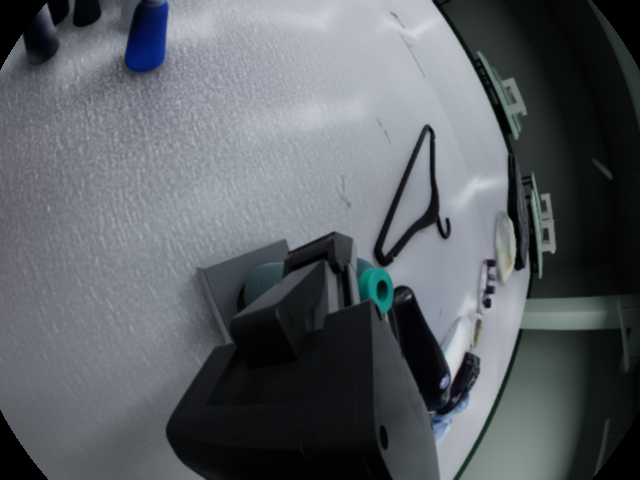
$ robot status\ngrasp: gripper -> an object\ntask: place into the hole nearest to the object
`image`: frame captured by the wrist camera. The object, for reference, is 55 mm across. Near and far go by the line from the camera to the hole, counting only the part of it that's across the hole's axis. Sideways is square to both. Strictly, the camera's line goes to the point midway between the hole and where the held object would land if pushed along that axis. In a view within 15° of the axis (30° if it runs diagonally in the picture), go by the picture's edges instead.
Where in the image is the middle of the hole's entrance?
(267, 304)
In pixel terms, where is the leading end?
(270, 294)
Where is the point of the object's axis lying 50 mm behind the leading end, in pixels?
(308, 294)
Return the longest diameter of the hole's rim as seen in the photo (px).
63 px
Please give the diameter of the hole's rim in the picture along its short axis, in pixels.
57 px
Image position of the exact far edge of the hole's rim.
(293, 311)
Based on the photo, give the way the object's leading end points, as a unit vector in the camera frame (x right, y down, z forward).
[-0.69, 0.18, 0.70]
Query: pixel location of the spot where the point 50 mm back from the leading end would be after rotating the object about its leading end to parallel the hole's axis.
(300, 301)
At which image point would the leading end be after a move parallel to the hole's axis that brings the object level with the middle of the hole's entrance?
(266, 293)
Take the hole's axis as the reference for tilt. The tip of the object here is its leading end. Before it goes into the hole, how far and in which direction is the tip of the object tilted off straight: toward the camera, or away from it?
6° toward the camera
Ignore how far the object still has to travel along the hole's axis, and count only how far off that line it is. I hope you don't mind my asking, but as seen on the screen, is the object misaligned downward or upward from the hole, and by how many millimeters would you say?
Upward, 9.3 mm
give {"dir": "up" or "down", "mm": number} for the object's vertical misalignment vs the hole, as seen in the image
{"dir": "up", "mm": 9.3}
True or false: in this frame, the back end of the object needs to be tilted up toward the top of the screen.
False
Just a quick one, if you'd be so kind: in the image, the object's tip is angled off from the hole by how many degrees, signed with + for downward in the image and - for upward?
+8°
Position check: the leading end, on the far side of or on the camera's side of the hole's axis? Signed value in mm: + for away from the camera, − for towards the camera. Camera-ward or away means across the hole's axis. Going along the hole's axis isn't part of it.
-4.2
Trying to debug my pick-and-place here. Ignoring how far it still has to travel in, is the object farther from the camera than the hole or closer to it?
Closer
